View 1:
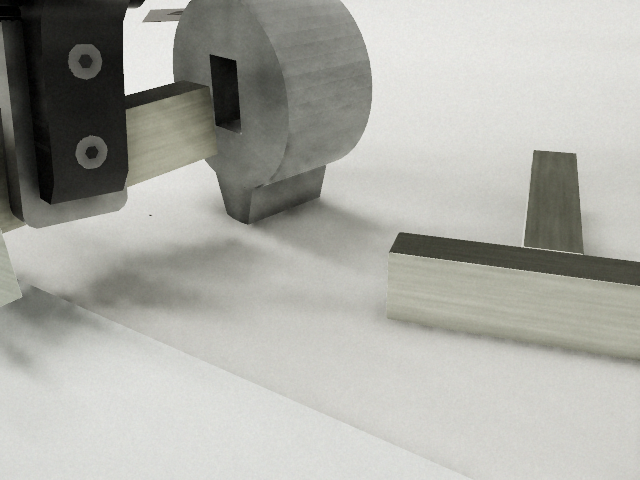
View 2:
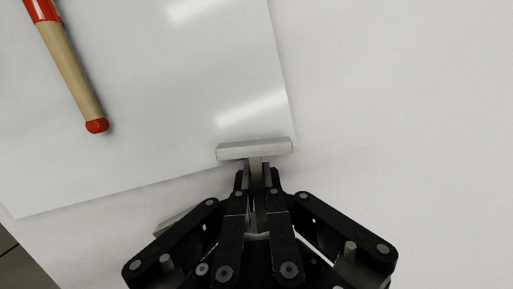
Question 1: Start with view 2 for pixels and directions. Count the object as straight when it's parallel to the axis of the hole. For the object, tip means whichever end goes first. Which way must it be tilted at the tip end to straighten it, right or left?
left
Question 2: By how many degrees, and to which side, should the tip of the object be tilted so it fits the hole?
4° to the left
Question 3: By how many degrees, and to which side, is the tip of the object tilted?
4° to the right
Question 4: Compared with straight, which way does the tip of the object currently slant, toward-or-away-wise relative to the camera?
Toward the camera
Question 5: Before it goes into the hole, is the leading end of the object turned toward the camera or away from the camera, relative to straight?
toward
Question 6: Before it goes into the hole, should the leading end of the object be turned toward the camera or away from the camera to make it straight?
away
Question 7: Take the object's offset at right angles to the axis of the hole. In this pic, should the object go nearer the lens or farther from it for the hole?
Nearer
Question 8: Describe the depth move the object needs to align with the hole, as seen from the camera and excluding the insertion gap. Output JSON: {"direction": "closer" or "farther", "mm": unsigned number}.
{"direction": "closer", "mm": 4.1}
